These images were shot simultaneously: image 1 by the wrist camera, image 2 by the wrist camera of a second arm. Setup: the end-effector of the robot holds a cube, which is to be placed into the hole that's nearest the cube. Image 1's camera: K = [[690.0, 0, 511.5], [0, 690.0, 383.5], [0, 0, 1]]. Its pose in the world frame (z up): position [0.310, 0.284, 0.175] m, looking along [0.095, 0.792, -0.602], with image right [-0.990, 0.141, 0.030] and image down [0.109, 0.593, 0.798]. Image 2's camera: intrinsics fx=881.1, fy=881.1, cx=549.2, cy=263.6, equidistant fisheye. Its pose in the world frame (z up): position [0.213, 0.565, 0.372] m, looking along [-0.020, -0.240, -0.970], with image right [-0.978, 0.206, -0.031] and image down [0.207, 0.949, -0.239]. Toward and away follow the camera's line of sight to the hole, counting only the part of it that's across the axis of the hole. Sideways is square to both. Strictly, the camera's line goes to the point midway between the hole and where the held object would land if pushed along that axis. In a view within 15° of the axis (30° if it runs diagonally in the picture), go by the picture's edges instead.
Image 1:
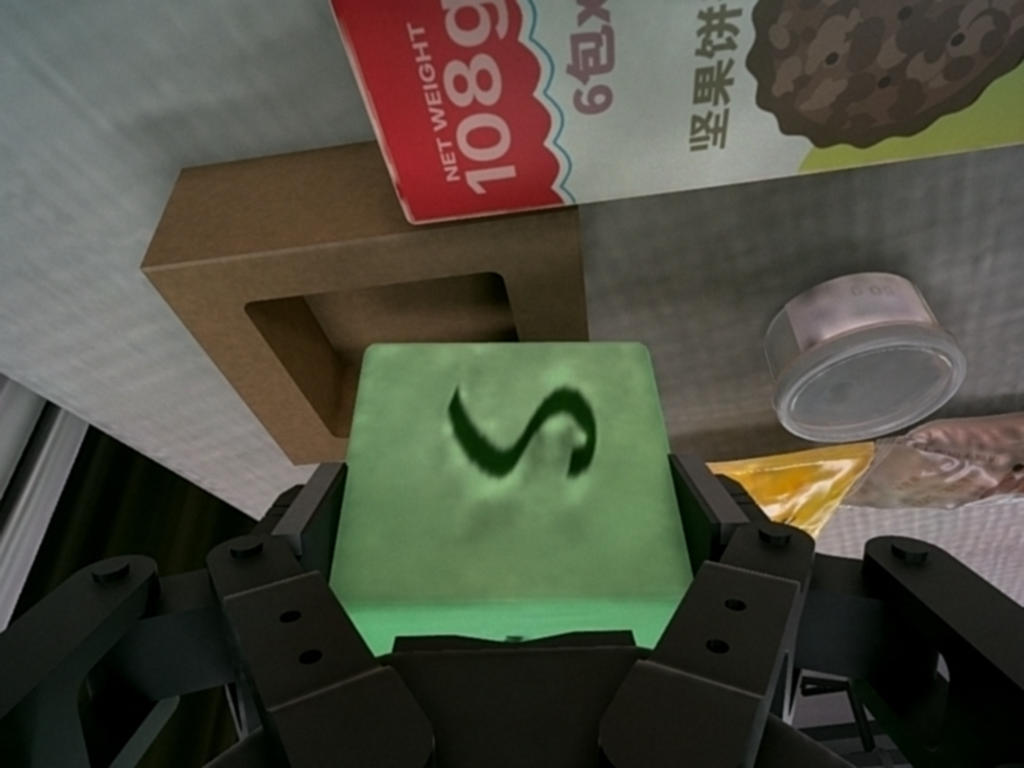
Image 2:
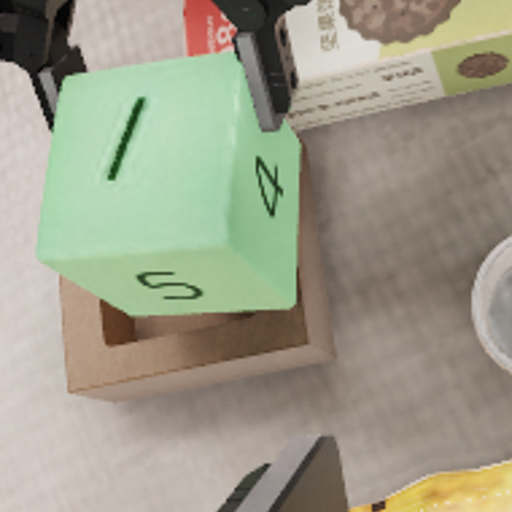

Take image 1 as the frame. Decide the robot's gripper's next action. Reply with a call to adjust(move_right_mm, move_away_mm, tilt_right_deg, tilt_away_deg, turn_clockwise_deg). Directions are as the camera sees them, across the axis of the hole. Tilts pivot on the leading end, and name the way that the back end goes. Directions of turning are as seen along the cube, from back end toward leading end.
adjust(-30.9, 3.7, 1, 5, -9)
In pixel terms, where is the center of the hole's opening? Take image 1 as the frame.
(405, 367)
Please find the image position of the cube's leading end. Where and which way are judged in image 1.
(509, 424)
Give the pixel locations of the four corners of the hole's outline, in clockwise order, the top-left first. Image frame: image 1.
(240, 302), (507, 269), (537, 418), (330, 439)
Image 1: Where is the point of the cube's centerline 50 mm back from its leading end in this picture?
(513, 589)
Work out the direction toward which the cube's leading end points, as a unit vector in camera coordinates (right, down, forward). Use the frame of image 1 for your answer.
[-0.02, -0.75, 0.67]
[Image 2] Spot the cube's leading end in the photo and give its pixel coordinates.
(214, 228)
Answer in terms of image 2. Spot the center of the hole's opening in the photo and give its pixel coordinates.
(168, 252)
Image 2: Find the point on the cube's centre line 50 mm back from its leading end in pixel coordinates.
(158, 175)
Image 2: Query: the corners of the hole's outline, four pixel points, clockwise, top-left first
(91, 194), (239, 155), (257, 315), (101, 349)
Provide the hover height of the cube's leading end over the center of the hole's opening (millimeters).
22.9 mm
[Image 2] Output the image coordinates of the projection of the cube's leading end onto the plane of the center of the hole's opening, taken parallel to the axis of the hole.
(235, 243)
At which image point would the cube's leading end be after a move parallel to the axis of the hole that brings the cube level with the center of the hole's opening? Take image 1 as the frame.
(507, 362)
